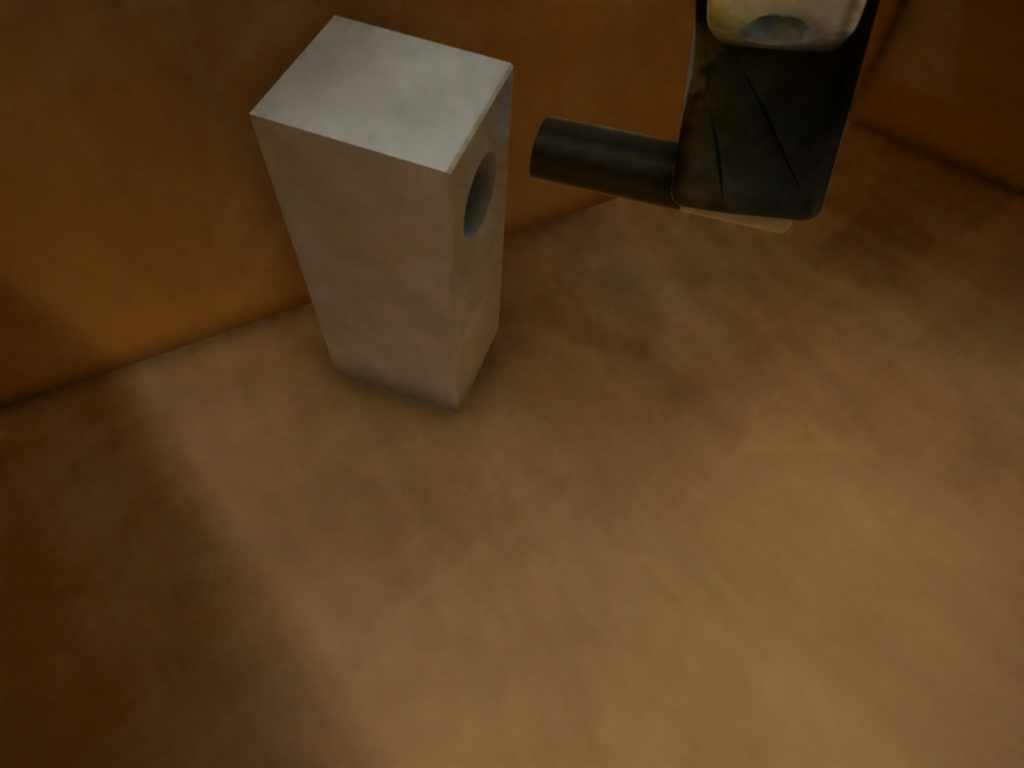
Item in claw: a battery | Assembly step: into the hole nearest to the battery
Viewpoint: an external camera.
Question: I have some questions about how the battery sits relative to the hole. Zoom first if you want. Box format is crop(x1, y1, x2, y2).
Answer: crop(410, 0, 790, 380)
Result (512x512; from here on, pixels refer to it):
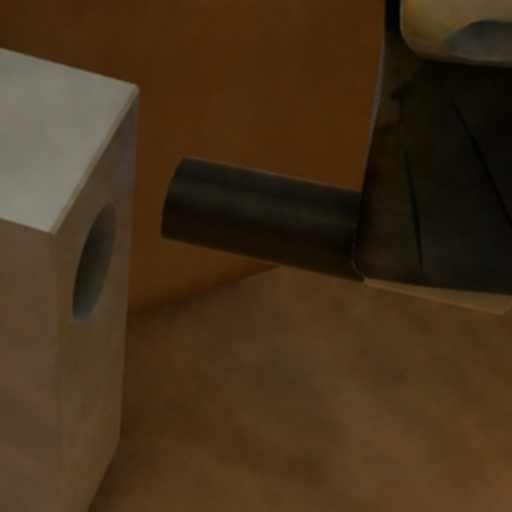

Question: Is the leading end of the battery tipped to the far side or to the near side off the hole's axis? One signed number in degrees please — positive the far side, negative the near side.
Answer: 3

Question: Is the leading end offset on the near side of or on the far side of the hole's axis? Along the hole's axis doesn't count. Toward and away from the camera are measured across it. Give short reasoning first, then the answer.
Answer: Leading end at [171, 197], hole at [94, 265]
Gap along the axis ≈ 6.7 mm
Pushed straight in, it lands at [121, 183]
Its miss has a component of 5.6 px to the far side
Scale that way ≈ 1.97 px/mm
Offset = 5.6 / 1.97 = 2.8 mm
So: Far side
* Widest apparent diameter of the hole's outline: 125 px
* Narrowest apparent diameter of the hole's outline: 30 px
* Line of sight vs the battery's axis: 76°
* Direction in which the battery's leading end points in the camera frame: [-0.94, -0.27, 0.19]
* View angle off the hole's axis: 75°
